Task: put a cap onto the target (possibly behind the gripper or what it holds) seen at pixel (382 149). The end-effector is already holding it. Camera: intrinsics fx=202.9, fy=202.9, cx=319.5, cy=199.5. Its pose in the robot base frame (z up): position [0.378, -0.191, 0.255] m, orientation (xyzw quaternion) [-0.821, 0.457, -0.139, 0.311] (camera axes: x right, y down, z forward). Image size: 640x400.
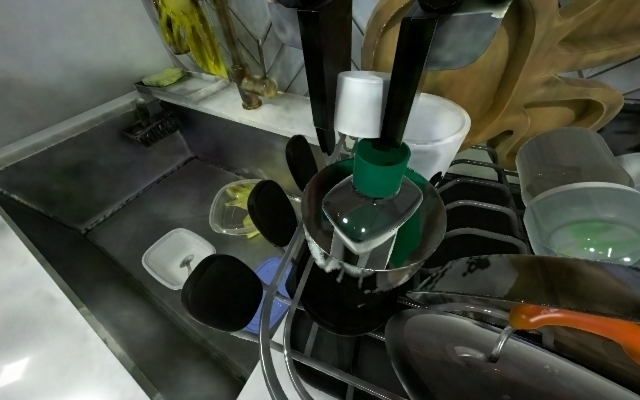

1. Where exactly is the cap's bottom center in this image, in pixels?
[362, 127]

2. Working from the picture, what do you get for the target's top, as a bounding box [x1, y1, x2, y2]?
[355, 134, 410, 167]

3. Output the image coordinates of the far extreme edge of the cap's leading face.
[364, 118]

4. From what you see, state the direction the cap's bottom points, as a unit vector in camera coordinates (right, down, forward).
[-0.04, 0.78, 0.62]

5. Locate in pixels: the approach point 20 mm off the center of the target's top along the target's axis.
[394, 94]

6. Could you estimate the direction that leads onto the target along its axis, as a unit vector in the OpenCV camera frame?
[0.06, 0.64, 0.77]

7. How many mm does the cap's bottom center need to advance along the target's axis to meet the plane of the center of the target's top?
2.7 mm

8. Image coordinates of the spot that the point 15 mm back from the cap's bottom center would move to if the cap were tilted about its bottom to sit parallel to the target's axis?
[367, 87]

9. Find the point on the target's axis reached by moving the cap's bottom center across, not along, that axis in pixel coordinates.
[383, 143]

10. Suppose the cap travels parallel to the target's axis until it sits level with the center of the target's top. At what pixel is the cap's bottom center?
[361, 133]

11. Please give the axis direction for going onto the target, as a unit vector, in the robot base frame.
[0.00, 0.00, -1.00]

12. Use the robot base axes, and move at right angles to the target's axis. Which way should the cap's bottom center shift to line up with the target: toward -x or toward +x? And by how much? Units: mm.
-x, 6.5 mm

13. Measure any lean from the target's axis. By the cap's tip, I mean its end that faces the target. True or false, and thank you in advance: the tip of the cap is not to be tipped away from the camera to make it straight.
False

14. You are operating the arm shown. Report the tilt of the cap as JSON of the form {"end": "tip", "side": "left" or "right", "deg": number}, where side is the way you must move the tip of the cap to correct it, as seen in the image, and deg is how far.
{"end": "tip", "side": "right", "deg": 2}

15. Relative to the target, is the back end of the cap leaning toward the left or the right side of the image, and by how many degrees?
Toward the right side, 2 degrees

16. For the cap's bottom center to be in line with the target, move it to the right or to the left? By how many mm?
right, 8.8 mm

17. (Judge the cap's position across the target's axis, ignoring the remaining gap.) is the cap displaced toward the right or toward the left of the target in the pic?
toward the left

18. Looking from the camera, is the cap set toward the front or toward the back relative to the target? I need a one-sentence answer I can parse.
It is set toward the back.

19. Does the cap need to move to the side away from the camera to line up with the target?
No

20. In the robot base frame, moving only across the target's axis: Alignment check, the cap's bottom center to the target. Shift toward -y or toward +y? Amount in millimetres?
-y, 11.4 mm

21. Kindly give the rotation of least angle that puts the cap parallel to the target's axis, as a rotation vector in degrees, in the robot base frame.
[2, -13, 0]
